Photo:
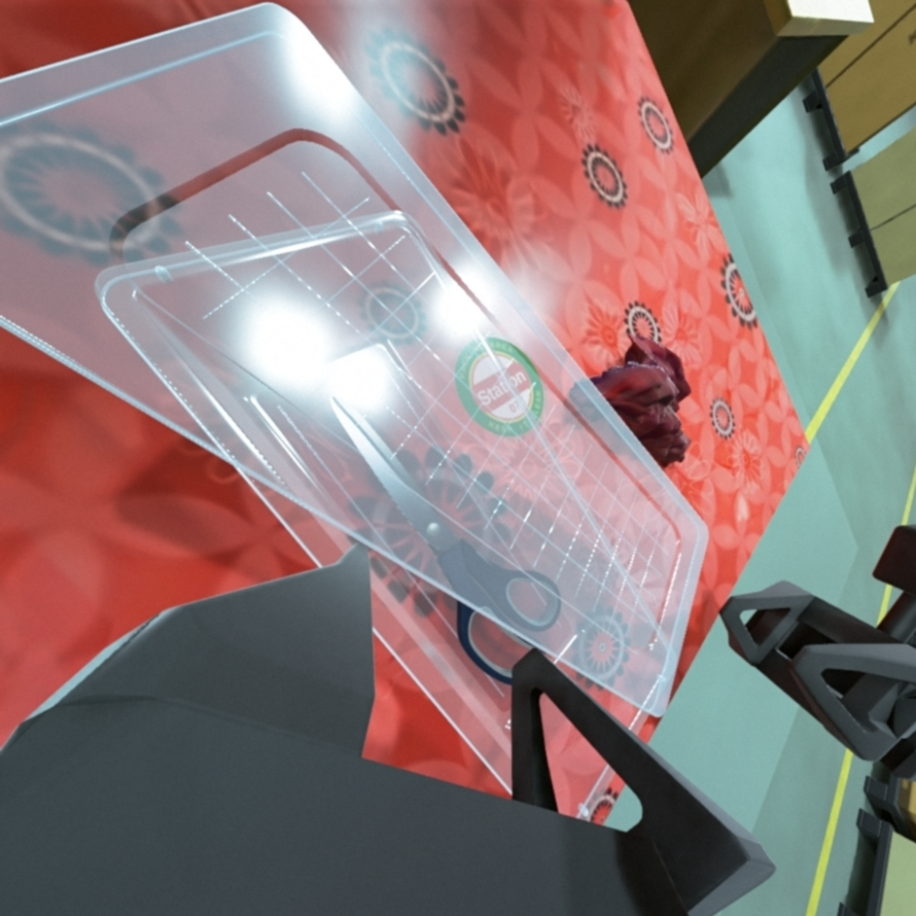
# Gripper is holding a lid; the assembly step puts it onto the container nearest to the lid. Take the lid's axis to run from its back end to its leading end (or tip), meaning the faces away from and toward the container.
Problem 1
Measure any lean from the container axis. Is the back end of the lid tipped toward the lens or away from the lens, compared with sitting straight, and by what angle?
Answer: Away from the lens, 5°
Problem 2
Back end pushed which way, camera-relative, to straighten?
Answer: Toward the camera.
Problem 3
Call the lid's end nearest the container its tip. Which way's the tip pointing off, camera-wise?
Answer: Toward the camera.
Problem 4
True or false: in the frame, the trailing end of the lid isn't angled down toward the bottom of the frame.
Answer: False
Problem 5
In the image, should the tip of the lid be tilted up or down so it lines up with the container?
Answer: down
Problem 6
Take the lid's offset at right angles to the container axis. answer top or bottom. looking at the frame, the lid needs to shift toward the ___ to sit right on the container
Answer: bottom
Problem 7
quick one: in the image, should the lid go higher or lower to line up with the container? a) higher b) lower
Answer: b
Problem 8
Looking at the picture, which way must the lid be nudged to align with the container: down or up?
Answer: Down
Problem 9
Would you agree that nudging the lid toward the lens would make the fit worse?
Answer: No
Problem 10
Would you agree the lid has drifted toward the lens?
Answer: No
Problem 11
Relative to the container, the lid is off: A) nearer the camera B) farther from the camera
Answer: B
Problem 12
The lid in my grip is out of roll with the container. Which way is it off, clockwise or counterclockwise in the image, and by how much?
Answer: Counterclockwise, by 20°.
